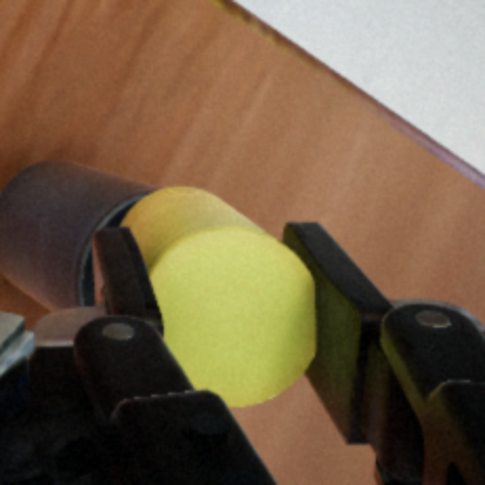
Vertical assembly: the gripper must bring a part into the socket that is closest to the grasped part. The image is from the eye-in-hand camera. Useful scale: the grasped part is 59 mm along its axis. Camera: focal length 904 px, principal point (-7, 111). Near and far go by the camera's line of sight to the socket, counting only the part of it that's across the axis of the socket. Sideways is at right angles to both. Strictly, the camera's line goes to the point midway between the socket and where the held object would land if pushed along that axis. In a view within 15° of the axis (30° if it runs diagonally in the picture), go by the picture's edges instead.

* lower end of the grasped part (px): (180, 250)
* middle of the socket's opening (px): (156, 277)
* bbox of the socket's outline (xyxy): [82, 195, 225, 357]
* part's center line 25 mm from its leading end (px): (197, 273)
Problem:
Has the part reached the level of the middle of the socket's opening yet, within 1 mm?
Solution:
no
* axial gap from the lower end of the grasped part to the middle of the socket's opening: 18.5 mm
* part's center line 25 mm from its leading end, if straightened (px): (249, 278)
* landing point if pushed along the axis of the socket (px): (138, 233)
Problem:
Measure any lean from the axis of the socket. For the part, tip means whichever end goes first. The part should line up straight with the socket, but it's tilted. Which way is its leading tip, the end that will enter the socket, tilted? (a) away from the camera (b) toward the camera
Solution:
a
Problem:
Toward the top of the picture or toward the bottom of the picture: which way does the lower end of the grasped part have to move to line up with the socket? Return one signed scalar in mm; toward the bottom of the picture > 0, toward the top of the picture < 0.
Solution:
8.1
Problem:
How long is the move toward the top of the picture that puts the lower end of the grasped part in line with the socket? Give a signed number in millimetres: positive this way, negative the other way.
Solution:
-8.1
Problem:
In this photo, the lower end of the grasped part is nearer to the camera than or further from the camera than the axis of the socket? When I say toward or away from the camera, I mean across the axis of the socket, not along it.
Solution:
nearer
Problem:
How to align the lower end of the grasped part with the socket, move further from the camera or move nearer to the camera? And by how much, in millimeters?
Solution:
9.9 mm further
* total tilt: 25.7°
